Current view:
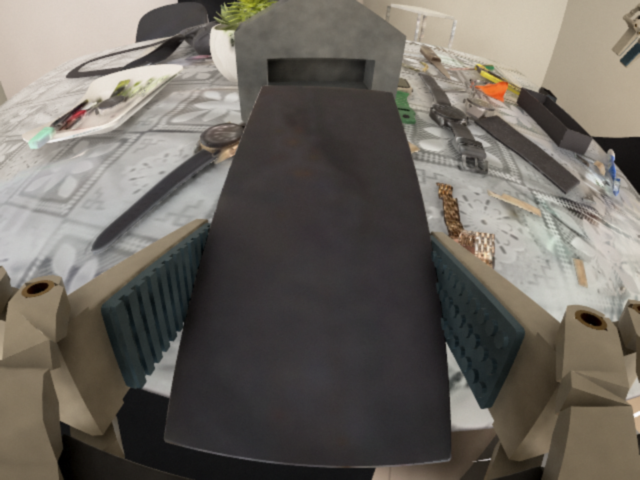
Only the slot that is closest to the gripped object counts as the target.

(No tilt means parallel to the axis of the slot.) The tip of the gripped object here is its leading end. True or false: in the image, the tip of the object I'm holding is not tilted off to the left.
True
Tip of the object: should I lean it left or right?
Left.
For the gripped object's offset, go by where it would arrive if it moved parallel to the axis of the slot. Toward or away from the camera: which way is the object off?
Away from the camera
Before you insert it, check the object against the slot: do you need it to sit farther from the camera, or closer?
Closer
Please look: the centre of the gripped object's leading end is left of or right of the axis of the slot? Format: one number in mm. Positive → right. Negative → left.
-3
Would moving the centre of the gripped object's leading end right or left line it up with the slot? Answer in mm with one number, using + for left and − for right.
-3
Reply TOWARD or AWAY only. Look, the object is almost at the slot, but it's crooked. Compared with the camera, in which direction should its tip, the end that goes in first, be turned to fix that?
AWAY
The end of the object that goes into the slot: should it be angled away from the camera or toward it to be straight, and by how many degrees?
Away from the camera, 2°
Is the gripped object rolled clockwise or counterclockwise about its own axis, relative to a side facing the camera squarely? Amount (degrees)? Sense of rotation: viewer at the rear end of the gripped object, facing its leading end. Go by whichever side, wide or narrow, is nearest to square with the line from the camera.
Counterclockwise, 2°
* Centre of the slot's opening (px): (321, 75)
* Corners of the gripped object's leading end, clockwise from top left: (261, 85), (392, 91), (385, 126), (265, 120)
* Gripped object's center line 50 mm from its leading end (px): (321, 167)
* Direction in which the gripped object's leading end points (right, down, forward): [0.05, -0.82, 0.57]
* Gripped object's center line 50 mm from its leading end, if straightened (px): (344, 156)
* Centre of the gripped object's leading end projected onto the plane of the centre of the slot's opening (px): (317, 79)
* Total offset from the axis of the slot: 4 mm
